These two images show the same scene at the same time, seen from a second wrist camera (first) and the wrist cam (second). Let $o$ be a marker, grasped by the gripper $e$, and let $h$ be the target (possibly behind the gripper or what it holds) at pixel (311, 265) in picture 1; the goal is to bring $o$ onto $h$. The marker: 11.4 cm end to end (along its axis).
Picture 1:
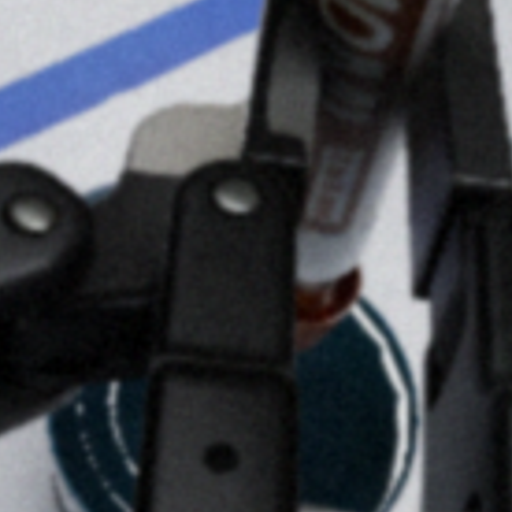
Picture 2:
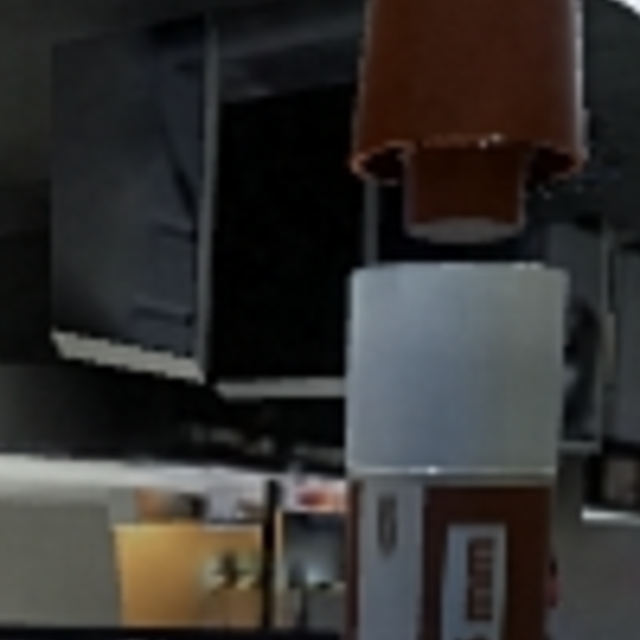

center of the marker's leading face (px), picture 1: [312, 233]
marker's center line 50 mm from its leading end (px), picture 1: [364, 59]
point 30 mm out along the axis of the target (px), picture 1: [341, 195]
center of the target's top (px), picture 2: [464, 231]
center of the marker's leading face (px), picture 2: [458, 270]
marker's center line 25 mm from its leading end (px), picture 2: [446, 570]
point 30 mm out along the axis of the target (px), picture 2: [450, 603]
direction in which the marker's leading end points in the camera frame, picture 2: [0.01, -0.98, -0.18]
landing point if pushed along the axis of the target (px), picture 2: [459, 242]
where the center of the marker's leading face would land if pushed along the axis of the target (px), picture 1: [310, 238]
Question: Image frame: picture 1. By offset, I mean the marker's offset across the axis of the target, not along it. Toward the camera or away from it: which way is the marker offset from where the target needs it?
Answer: Away
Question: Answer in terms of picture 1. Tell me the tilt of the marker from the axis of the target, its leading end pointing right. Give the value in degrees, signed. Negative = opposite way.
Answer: 2
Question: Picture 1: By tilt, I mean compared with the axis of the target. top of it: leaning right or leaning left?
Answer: left
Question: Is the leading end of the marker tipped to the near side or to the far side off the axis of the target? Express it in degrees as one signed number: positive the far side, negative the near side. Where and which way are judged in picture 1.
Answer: -5
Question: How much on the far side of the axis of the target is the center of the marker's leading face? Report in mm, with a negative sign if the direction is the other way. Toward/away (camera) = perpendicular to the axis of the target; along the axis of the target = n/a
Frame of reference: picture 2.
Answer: 4.8
